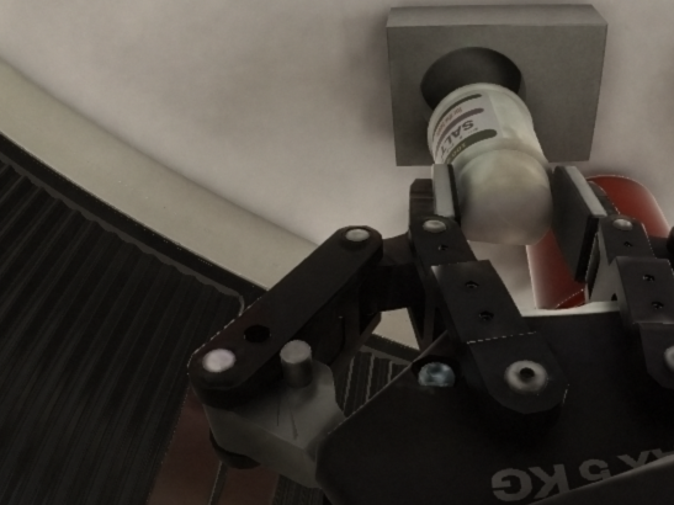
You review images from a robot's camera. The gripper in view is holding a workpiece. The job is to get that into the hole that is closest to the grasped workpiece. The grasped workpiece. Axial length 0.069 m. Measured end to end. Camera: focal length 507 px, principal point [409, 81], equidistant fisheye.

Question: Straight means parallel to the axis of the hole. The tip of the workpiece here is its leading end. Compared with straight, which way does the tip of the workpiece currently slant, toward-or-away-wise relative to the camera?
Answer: Away from the camera
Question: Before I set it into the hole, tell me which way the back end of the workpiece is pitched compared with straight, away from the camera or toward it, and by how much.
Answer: Toward the camera by 8°
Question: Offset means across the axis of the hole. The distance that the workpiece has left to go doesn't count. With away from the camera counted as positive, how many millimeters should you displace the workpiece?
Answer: -14.1 mm
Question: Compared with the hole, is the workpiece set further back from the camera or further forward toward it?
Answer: Further back
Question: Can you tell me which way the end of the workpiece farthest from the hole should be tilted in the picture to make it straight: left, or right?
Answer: Left
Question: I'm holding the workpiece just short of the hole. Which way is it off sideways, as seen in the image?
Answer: Right.
